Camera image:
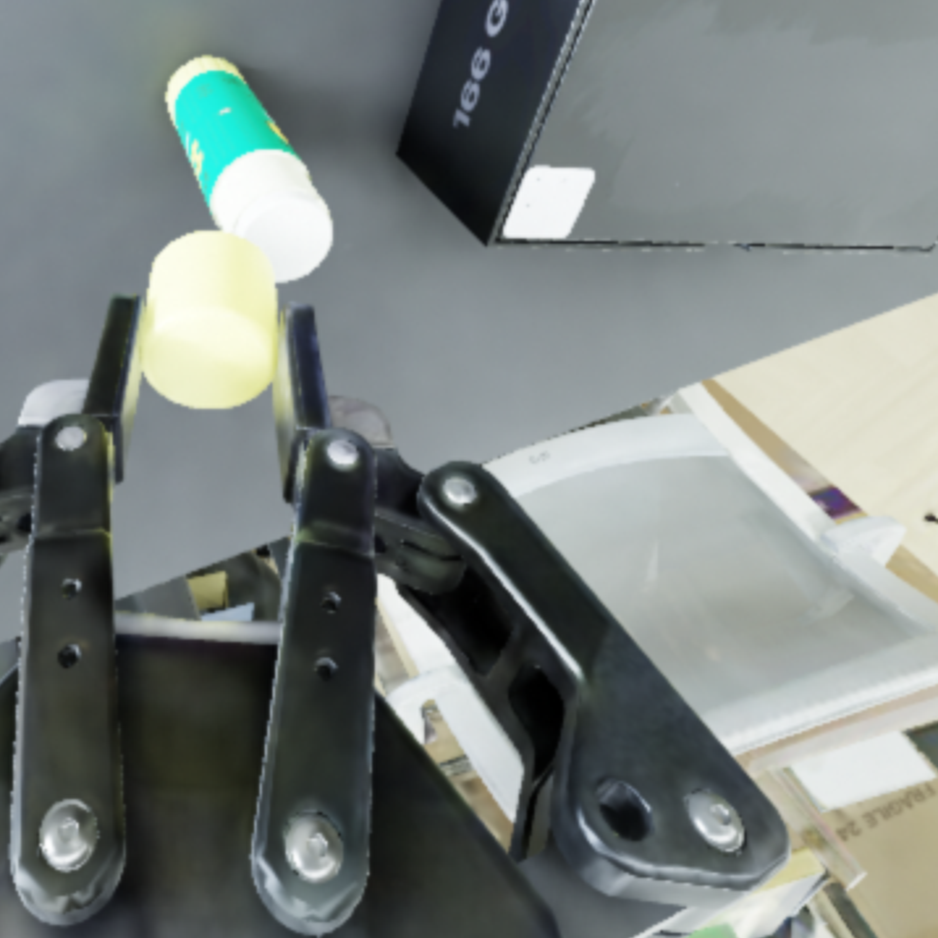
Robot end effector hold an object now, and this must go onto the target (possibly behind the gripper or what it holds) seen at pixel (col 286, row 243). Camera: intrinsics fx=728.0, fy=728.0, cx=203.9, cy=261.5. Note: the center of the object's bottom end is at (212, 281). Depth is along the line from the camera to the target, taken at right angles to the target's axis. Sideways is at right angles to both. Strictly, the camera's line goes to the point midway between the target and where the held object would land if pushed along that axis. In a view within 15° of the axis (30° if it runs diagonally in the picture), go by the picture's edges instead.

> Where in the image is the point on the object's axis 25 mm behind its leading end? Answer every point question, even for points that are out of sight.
(209, 351)
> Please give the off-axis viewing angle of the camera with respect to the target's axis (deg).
36°
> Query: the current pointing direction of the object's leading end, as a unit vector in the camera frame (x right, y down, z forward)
[0.04, -0.60, 0.80]
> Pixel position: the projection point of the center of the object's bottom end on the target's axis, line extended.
(292, 253)
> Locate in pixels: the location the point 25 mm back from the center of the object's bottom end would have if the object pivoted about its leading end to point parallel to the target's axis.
(235, 344)
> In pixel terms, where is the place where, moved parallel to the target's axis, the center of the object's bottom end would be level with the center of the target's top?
(208, 270)
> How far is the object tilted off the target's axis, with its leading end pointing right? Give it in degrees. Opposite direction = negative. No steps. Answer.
14
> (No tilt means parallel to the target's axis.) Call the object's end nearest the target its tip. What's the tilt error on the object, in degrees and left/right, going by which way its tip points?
14° right
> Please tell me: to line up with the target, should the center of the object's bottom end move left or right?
Right
